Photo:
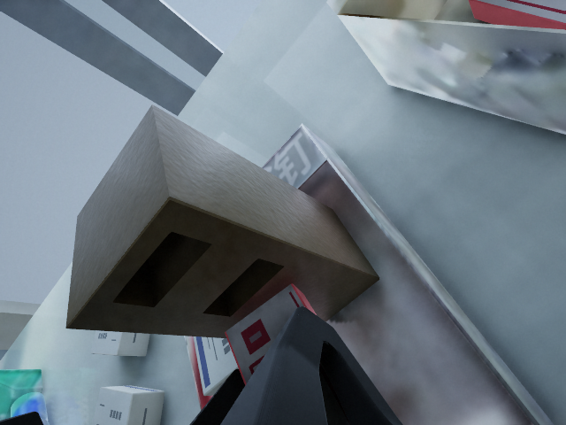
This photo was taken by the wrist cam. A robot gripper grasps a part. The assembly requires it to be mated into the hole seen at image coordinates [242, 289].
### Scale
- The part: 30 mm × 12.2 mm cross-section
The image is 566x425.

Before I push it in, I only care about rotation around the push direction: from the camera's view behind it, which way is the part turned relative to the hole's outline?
Clockwise

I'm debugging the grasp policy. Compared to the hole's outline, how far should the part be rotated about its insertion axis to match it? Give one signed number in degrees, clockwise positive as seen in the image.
-20°

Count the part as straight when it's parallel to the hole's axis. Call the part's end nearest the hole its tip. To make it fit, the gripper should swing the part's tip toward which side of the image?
Right

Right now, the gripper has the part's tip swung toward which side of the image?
Left

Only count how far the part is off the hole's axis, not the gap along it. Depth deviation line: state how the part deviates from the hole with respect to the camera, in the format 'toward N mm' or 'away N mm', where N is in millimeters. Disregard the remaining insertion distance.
away 13.0 mm

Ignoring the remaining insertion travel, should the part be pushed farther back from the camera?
No.

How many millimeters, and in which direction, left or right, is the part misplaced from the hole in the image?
4.9 mm, right

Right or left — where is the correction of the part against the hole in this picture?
Left
